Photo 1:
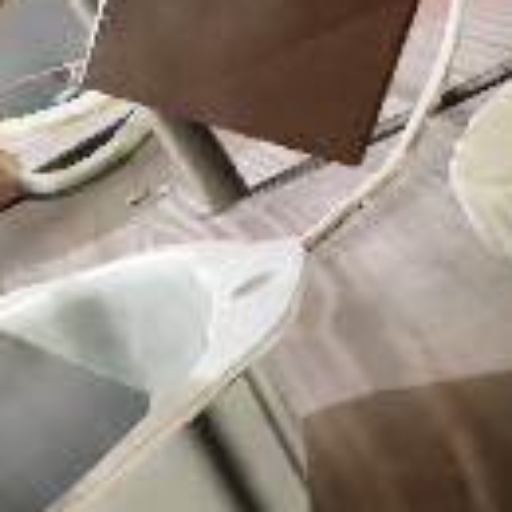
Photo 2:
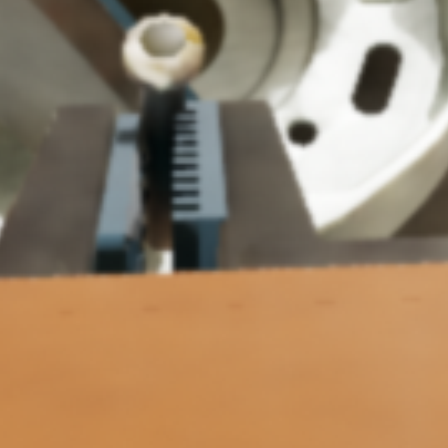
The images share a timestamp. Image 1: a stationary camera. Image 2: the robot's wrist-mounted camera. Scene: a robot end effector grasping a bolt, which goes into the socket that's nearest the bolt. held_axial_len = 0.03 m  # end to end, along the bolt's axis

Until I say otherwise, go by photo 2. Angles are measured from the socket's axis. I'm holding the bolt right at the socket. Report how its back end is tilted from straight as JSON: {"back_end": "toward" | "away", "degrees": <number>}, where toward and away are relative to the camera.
{"back_end": "away", "degrees": 3}
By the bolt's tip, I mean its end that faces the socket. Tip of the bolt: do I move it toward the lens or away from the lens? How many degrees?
Away from the lens, 3°
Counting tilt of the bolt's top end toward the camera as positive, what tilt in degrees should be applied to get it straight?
3°
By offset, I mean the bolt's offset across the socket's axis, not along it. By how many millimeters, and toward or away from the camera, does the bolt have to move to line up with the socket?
1.6 mm away from the camera.
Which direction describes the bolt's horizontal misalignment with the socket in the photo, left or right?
Right
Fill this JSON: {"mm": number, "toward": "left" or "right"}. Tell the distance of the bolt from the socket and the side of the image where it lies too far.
{"mm": 2.6, "toward": "right"}
